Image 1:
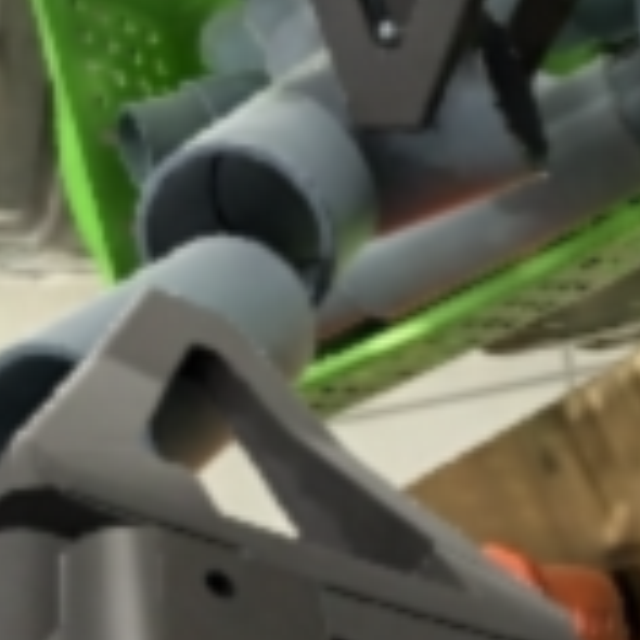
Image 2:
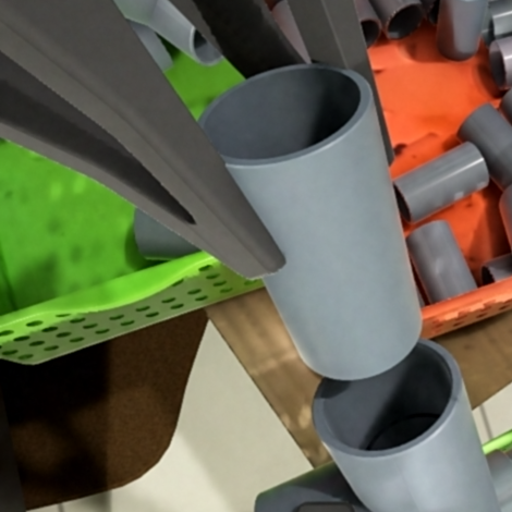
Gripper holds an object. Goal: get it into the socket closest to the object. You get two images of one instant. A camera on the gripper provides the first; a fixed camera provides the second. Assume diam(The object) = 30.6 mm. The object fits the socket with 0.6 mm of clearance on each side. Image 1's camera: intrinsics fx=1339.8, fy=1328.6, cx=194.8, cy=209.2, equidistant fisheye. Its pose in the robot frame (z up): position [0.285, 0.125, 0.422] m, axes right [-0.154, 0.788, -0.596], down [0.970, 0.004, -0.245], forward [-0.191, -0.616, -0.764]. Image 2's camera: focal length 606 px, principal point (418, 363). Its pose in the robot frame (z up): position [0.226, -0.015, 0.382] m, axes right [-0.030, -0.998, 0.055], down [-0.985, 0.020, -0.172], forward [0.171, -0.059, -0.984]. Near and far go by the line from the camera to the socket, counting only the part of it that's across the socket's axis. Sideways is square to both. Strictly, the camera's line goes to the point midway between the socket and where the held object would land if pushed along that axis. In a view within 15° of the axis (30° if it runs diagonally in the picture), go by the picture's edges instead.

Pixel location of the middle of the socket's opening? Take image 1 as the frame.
(233, 242)
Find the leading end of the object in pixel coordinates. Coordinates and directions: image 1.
(233, 321)
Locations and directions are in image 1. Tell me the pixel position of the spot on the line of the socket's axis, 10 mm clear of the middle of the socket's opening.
(213, 260)
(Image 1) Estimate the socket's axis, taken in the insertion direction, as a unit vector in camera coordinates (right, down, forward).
[0.35, -0.30, 0.89]
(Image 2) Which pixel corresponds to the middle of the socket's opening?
(384, 392)
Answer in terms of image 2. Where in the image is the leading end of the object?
(359, 328)
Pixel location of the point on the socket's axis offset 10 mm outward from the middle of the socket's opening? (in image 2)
(372, 365)
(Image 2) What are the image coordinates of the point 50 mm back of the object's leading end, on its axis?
(293, 144)
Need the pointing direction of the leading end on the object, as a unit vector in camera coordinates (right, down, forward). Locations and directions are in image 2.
[0.15, 0.60, 0.79]
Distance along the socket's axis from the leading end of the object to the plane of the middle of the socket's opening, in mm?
12.8 mm
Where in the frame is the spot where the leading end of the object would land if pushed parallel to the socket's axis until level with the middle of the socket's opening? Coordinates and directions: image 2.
(374, 362)
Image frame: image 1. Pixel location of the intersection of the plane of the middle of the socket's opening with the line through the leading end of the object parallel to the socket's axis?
(256, 295)
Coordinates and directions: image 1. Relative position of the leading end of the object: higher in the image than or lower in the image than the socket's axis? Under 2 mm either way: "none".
lower
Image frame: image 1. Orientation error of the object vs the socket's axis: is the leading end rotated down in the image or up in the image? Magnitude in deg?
down, 3°
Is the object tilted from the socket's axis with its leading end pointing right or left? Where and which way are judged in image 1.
right
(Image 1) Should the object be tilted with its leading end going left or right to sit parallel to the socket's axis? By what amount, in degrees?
left, 5°
